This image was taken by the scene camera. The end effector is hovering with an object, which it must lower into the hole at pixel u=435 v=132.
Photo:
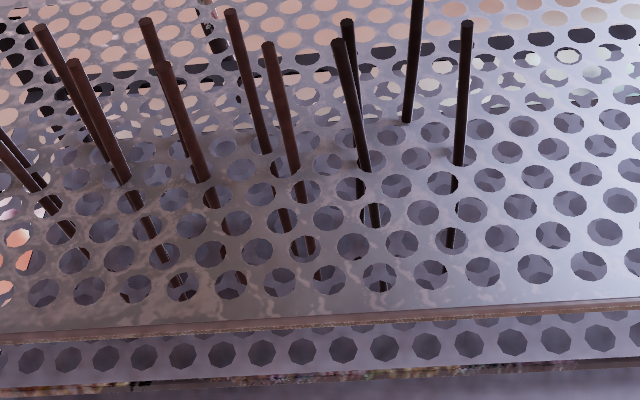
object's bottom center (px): (406, 119)
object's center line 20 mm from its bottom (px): (408, 67)
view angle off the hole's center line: 43°
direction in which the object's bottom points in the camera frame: [0.08, 0.56, 0.82]
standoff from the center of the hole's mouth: 1 mm
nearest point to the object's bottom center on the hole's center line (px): (435, 130)
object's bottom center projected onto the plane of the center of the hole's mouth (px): (406, 121)
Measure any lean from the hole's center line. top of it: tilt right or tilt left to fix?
left
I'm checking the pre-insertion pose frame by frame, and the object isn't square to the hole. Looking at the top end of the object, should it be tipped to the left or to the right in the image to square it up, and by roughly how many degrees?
To the left, about 2°
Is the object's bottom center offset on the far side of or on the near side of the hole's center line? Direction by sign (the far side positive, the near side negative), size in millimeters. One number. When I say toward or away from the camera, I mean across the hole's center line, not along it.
4
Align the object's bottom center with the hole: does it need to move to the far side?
no
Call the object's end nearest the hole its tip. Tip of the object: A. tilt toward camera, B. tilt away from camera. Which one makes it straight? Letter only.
A
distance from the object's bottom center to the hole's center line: 9 mm
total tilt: 3°
